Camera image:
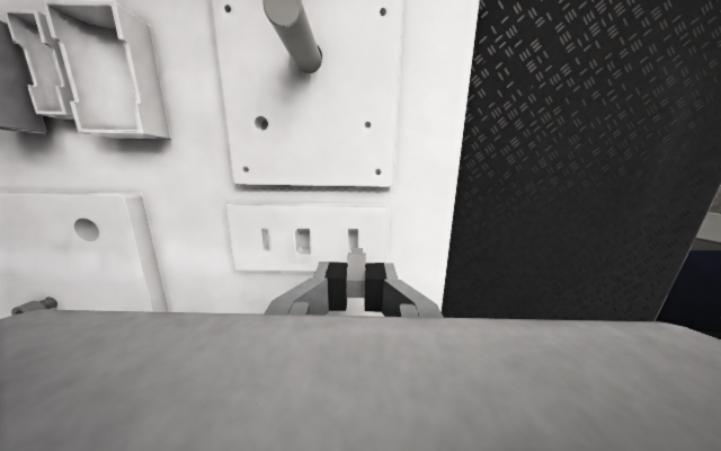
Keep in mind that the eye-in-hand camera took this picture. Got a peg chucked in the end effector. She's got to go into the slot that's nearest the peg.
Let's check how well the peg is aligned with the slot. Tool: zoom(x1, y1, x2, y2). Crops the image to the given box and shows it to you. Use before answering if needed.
zoom(300, 190, 420, 310)
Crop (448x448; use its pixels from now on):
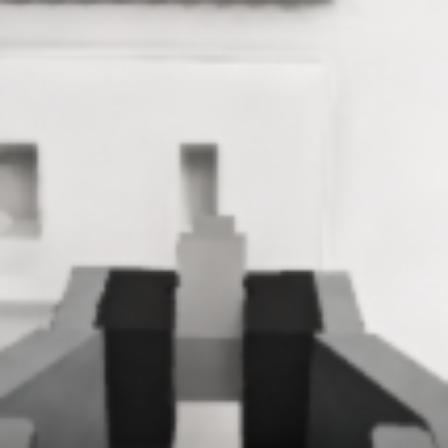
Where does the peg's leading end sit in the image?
(213, 268)
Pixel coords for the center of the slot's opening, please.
(197, 195)
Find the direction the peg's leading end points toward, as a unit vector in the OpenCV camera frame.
[0.01, -0.33, 0.94]
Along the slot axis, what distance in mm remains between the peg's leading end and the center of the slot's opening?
Can't tell exactly from this far: roughly 24 to 41 mm. A closer look would settle it.
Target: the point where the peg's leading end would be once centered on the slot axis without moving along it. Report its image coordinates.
(189, 268)
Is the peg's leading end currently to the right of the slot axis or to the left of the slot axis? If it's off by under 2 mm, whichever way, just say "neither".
Right
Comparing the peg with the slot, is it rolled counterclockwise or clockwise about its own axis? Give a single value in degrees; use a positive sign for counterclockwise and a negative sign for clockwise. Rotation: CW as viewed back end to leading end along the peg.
0
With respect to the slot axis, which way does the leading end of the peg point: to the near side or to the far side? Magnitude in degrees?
5 degrees to the near side
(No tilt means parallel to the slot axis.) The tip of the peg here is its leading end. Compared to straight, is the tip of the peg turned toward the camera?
Yes
